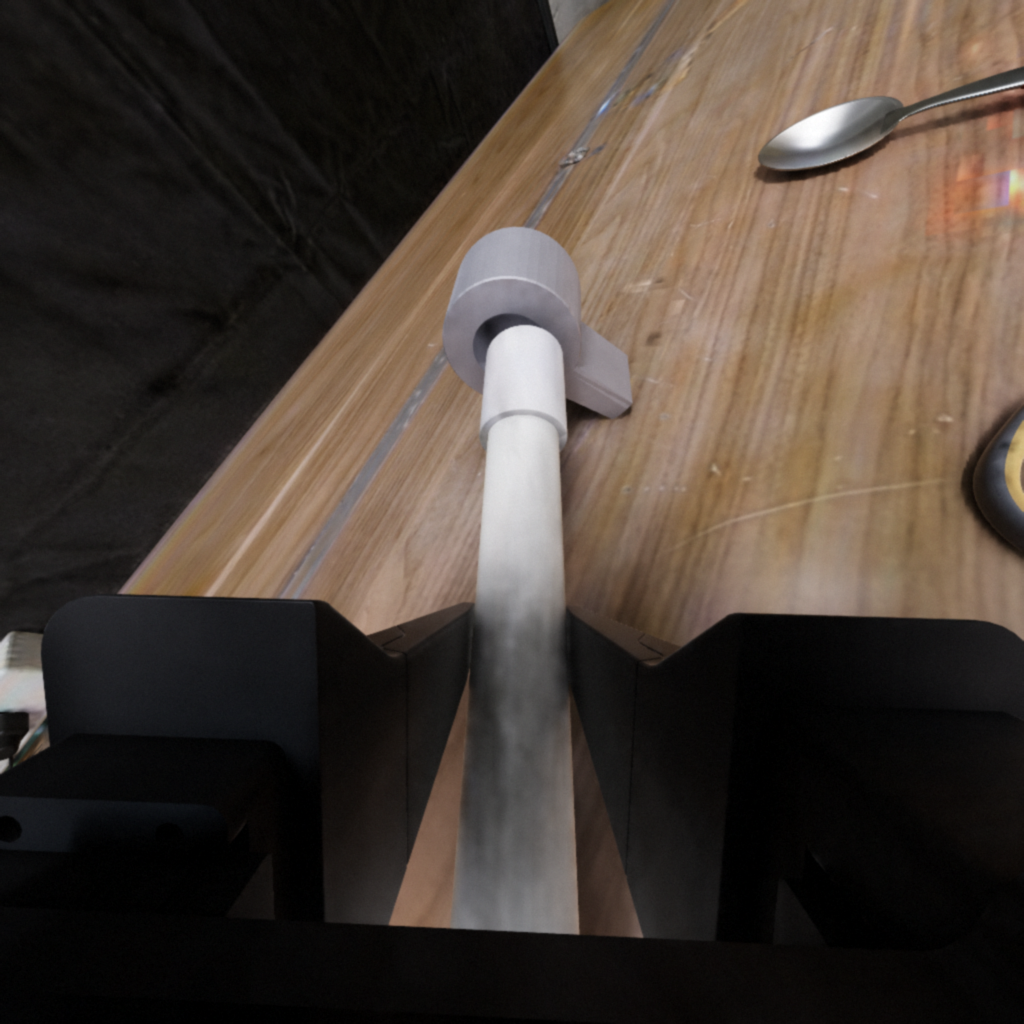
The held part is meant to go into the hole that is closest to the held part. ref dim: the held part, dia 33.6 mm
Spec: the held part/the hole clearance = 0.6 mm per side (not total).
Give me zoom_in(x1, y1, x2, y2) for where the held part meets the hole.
zoom_in(340, 200, 720, 580)
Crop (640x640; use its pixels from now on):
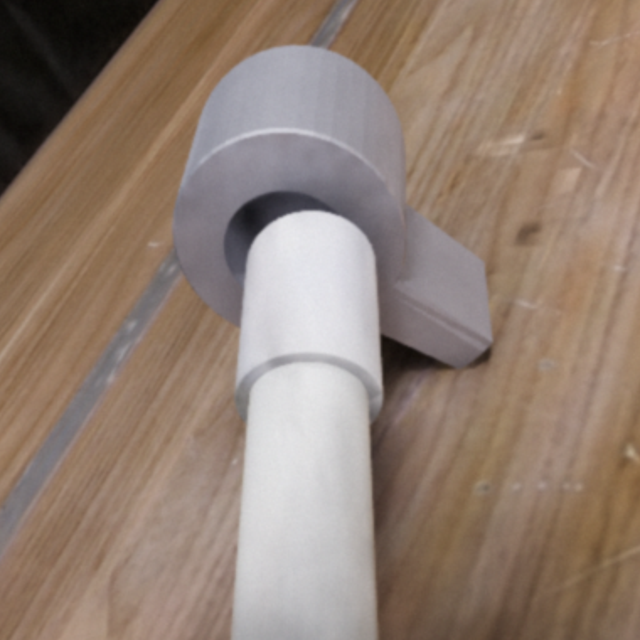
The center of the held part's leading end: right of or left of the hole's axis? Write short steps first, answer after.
Leading end at (310, 270), hole at (288, 255)
Gap along the axis ≈ 6.1 mm
Pushed straight in, it lands at (312, 255)
Its miss has a component of 23.8 px right
Scale that way ≈ 3.74 px/mm
Offset = 23.8 / 3.74 = 6.4 mm
Final answer: right
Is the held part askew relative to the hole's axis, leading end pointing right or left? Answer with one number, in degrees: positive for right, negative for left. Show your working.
Leading end at (310, 270)
50 mm back along its center line: (307, 426)
If it were straight, that would be at (295, 423)
The difference has a component of 13.2 px right
At about 4.5 px/mm, that's 13.2 / 4.5 = 2.9 mm
Its back end leans asin(2.9 / 50) = 3° that way, so its leading end points left
Final answer: -3
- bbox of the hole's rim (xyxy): [224, 190, 353, 307]
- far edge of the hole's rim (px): (283, 306)
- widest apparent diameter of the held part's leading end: 129 px
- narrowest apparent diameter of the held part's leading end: 109 px
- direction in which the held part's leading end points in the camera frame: [0.03, -0.89, 0.45]
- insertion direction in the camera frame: [0.09, -0.88, 0.46]
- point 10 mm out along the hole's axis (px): (285, 280)
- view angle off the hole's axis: 37°
